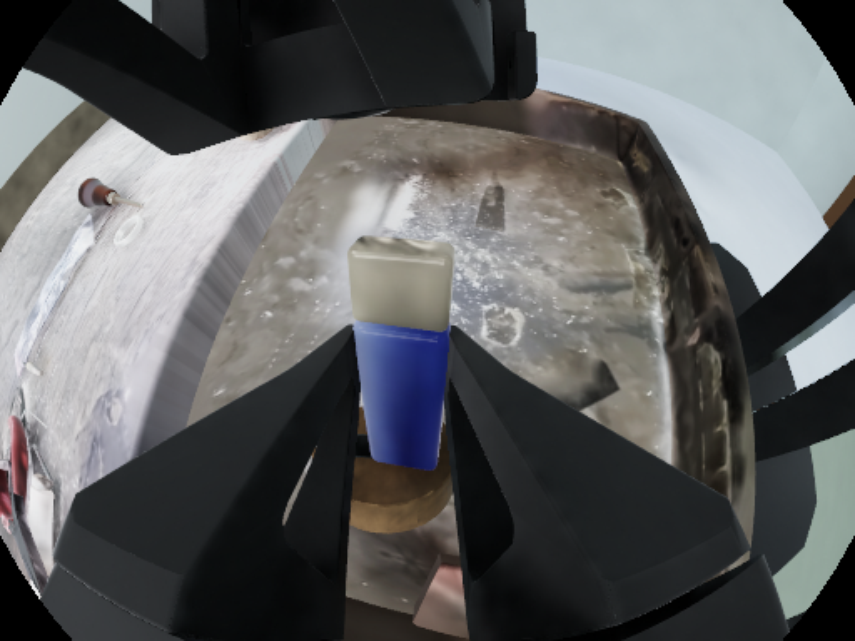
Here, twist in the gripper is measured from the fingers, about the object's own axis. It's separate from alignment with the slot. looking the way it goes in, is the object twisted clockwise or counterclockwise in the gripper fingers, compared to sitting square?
clockwise
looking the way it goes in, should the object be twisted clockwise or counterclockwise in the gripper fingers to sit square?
counterclockwise
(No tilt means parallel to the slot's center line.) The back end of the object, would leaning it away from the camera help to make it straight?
Yes
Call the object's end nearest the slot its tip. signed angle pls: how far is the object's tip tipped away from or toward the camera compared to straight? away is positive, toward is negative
+10.3°
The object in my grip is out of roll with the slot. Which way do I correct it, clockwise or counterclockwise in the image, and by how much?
Counterclockwise, by 11.0°.
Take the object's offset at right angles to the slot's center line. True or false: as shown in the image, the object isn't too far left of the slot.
True
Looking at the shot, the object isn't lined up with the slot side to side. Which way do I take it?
Left
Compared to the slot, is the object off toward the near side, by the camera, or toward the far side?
Toward the near side, 7 mm.
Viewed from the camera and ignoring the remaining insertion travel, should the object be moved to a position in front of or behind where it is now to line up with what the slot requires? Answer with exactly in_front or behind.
behind
